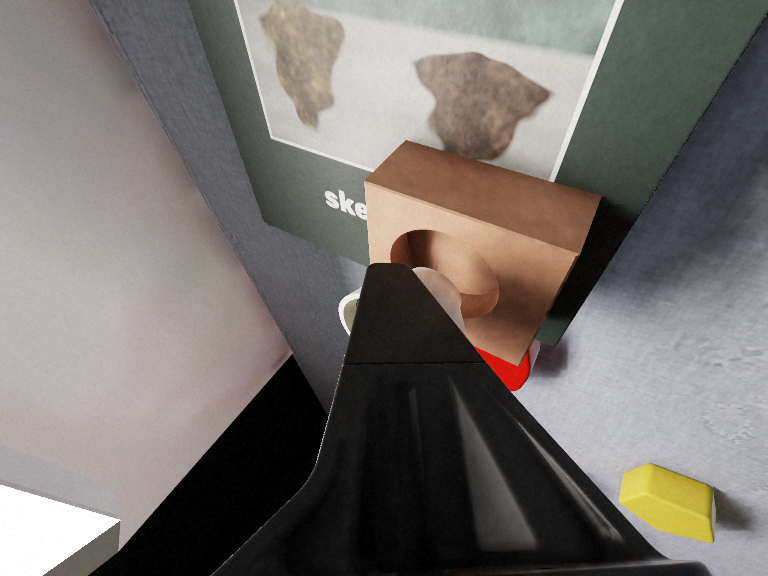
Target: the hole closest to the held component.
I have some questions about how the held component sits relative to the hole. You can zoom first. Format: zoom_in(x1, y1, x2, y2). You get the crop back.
zoom_in(350, 200, 550, 400)
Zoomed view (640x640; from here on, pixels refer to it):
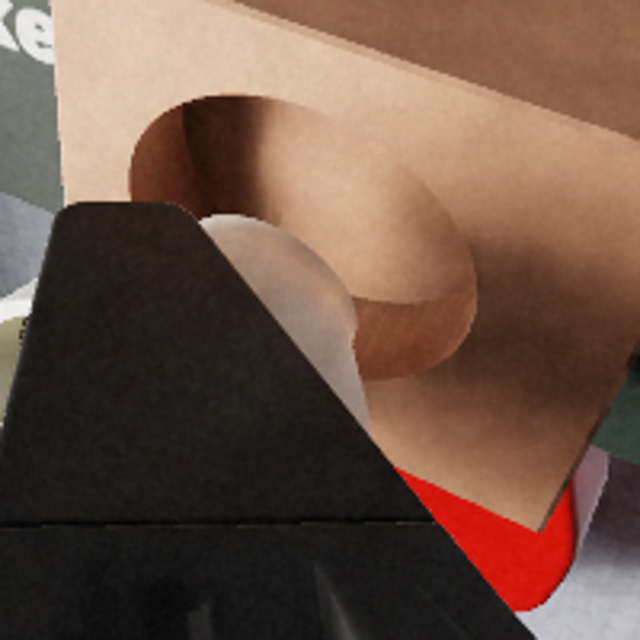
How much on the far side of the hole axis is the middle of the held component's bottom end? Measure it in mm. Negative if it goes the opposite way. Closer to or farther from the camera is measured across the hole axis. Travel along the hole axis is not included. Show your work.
Leading end at (266, 290), hole at (291, 248)
Gap along the axis ≈ 4.8 mm
Pushed straight in, it lands at (286, 258)
Its miss has a component of 11.6 px away from the camera
Scale that way ≈ 6.02 px/mm
Offset = 11.6 / 6.02 = 1.9 mm
Answer: 1.9
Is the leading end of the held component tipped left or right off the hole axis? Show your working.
Leading end at (266, 290)
10 mm back along its center line: (218, 359)
If it were straight, that would be at (221, 360)
The difference has a component of 3.3 px left
At about 10.32 px/mm, that's 3.3 / 10.32 = 0.3 mm
Its back end leans asin(0.3 / 10) = 2° that way, so its leading end points right
Answer: right
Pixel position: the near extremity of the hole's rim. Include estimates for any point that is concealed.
(365, 134)
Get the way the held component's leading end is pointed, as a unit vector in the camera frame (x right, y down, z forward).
[0.54, -0.67, 0.51]
